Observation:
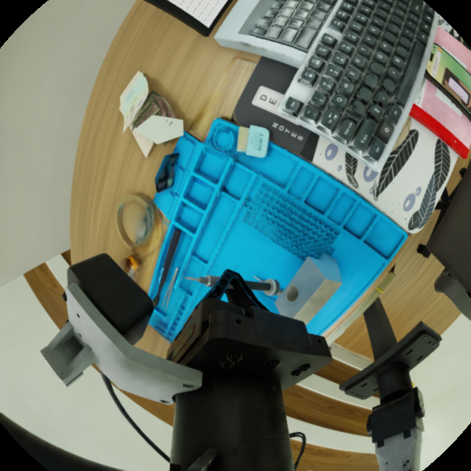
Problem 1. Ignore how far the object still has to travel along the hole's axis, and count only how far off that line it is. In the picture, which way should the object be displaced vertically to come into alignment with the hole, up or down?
Down

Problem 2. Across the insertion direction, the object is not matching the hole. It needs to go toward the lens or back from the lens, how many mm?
Back from the lens, 4 mm.

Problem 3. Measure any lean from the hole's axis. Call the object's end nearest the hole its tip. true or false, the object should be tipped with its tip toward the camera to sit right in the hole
true

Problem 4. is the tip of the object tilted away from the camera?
yes

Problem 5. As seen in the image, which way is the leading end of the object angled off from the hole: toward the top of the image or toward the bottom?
top
